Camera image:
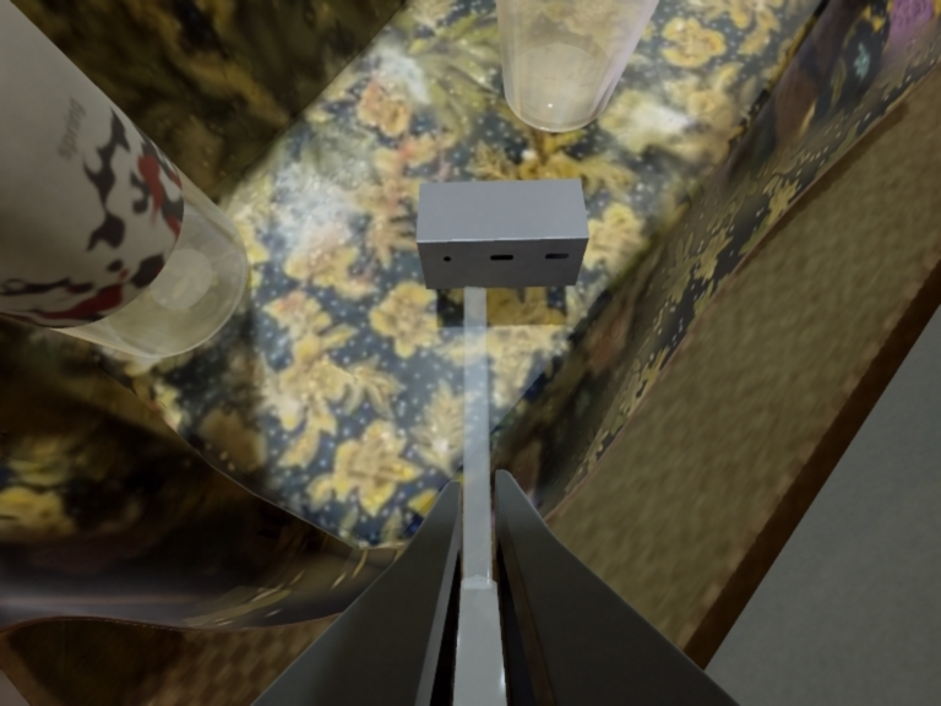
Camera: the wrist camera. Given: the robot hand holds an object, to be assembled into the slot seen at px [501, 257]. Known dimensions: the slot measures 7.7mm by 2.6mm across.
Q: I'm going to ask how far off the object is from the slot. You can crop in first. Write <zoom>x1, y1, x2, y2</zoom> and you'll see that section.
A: <zoom>400, 210, 540, 350</zoom>
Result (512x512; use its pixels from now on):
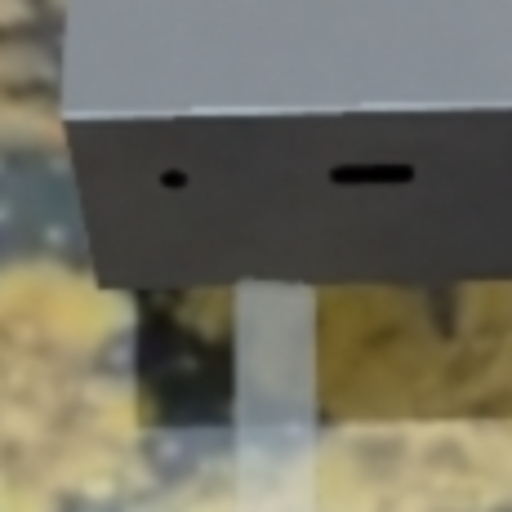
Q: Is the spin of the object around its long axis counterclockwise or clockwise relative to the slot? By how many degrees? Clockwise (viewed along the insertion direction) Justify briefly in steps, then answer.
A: Across its leading end, its midline runs from (235, 281) to (314, 288)
Matched to the slot, that would run from (234, 285) to (314, 283)
So it's rolled about 11° clockwise
So: 11° clockwise
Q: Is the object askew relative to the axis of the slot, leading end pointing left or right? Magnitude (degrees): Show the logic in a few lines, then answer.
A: Leading end at (274, 284)
10 mm back along its center line: (275, 382)
If it were straight, that would be at (275, 382)
The difference has a component of 0.1 px right
At about 11.79 px/mm, that's 0.1 / 11.79 = 0.0 mm
Its tail end leans asin(0.0 / 10) = 0° that way
So: 0°
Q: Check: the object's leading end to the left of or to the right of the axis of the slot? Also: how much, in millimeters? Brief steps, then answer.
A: Leading end at (274, 284), slot at (372, 174)
Gap along the axis ≈ 11.9 mm
Pushed straight in, it lands at (273, 176)
Its miss has a component of 98.7 px left
Scale that way ≈ 11.03 px/mm
Offset = 98.7 / 11.03 = 8.9 mm
So: 8.9 mm left
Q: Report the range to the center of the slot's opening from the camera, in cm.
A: 15.4 cm
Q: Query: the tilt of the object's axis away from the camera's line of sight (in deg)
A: 55
